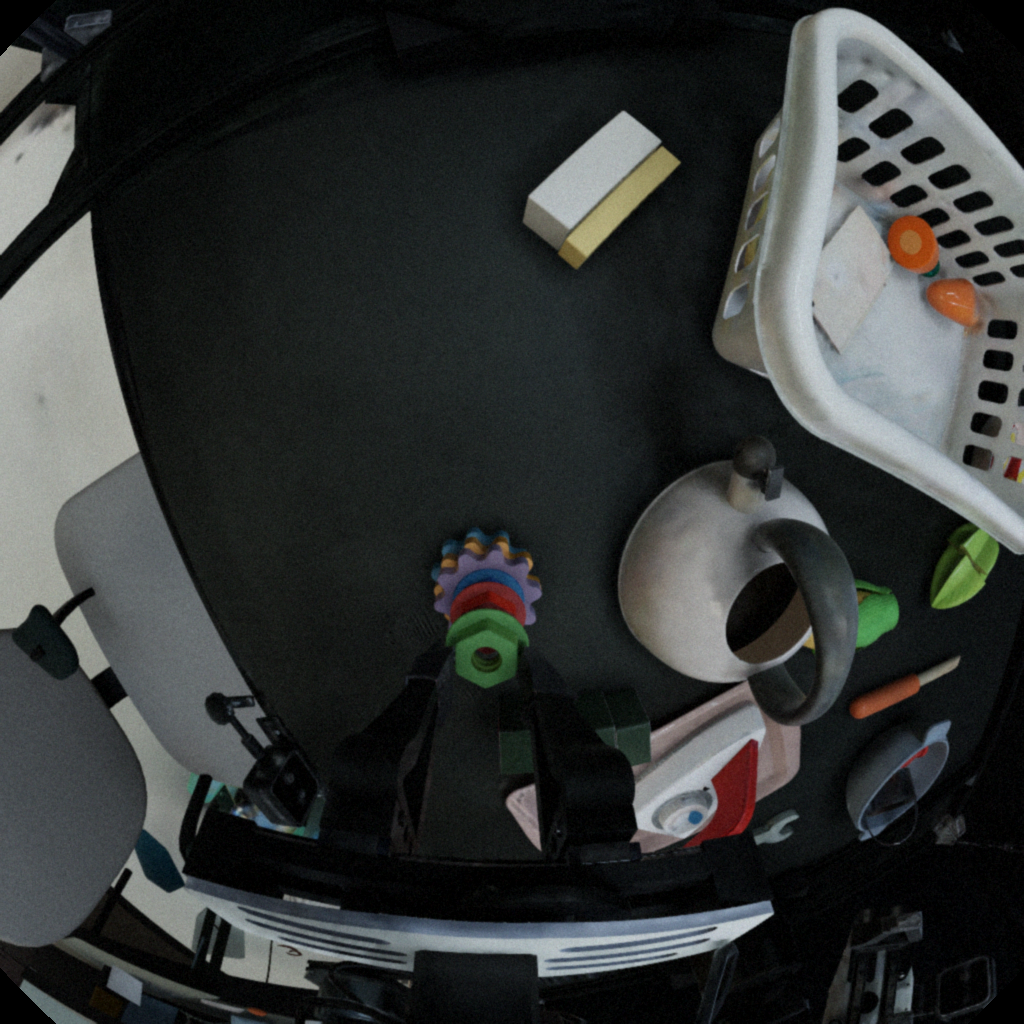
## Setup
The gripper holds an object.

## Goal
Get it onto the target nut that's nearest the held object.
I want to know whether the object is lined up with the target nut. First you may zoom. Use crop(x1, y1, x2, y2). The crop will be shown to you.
crop(430, 560, 570, 700)
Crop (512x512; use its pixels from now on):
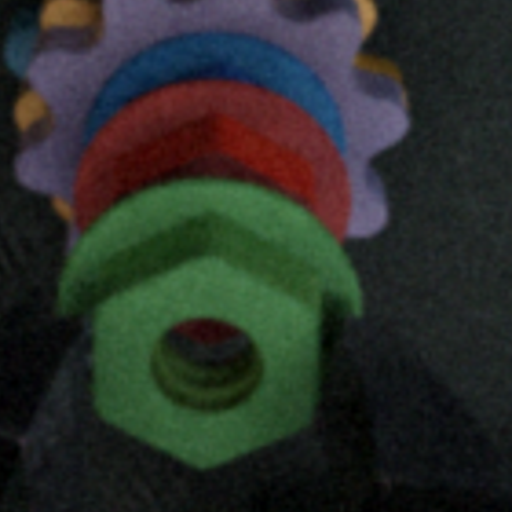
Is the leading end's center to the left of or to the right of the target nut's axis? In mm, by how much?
0.4 mm left
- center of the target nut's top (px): [212, 253]
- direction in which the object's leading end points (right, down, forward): [-0.02, -0.23, 0.97]
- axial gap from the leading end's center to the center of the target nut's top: 9.8 mm
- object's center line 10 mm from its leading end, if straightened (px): [209, 356]
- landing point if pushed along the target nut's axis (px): [209, 266]
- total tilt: 2.8°
